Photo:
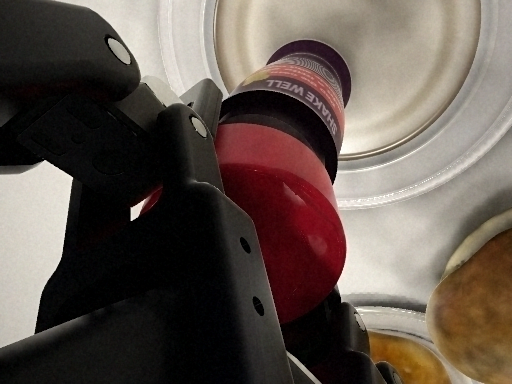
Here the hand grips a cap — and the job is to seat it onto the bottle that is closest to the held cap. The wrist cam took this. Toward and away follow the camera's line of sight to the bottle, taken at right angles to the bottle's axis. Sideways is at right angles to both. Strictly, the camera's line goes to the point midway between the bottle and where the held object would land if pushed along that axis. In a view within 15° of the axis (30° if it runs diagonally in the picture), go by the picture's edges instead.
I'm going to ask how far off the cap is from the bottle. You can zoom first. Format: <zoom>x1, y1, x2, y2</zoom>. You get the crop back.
<zoom>60, 0, 340, 280</zoom>
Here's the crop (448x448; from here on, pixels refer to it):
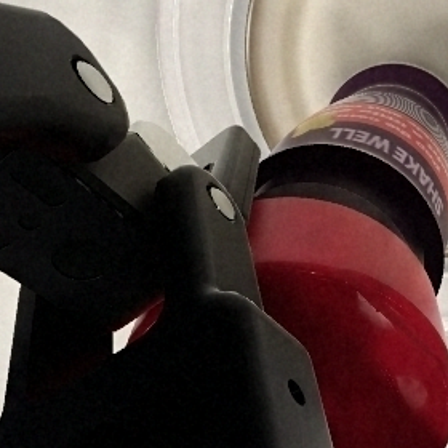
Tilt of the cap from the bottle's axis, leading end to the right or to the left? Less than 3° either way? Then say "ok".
Left
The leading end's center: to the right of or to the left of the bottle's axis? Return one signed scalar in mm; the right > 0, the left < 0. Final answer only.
+0.8
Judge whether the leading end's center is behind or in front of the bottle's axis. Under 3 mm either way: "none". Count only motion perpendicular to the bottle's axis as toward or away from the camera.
In front
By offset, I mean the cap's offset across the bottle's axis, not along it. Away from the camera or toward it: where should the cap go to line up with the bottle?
Away from it
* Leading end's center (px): (292, 332)
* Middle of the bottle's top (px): (315, 280)
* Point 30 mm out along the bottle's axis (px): (271, 361)
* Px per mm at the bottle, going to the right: 4.9
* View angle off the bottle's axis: 31°
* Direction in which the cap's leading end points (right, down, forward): [0.01, -0.52, 0.85]
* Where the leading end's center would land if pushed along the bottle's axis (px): (327, 266)
